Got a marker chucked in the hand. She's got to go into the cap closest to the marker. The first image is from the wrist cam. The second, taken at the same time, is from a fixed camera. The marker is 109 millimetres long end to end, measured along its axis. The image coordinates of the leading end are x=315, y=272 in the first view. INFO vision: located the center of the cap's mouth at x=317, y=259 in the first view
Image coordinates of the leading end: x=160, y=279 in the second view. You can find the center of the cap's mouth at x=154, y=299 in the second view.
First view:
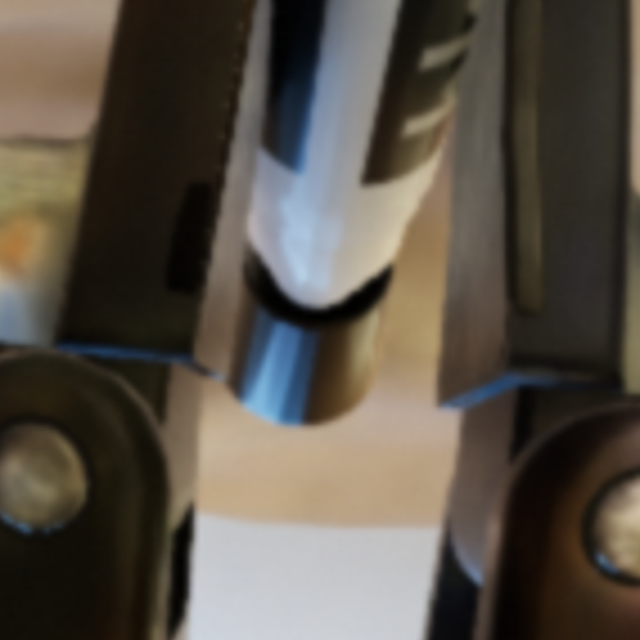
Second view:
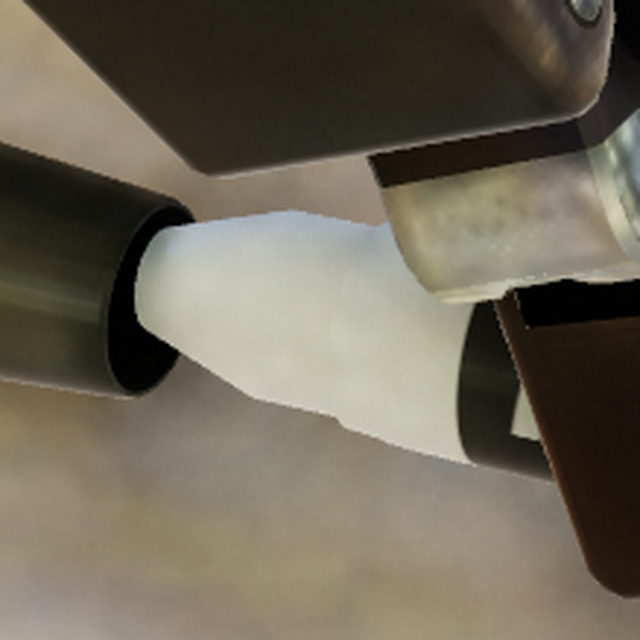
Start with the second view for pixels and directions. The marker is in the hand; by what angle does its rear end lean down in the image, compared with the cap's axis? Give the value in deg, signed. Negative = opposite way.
-1

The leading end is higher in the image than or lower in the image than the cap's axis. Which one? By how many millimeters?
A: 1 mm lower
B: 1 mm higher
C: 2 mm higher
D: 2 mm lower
C

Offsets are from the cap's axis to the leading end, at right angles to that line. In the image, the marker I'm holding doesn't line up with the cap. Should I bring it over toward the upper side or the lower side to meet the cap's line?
lower

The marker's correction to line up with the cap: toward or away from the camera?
Away
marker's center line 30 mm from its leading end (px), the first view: x=349, y=87
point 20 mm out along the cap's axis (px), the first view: x=340, y=144
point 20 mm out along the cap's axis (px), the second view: x=389, y=355
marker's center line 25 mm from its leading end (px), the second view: x=458, y=343
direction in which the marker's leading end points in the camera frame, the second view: [-0.91, -0.18, 0.37]
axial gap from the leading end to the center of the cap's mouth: 1 mm
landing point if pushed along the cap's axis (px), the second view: x=154, y=277
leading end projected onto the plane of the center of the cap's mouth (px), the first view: x=315, y=274
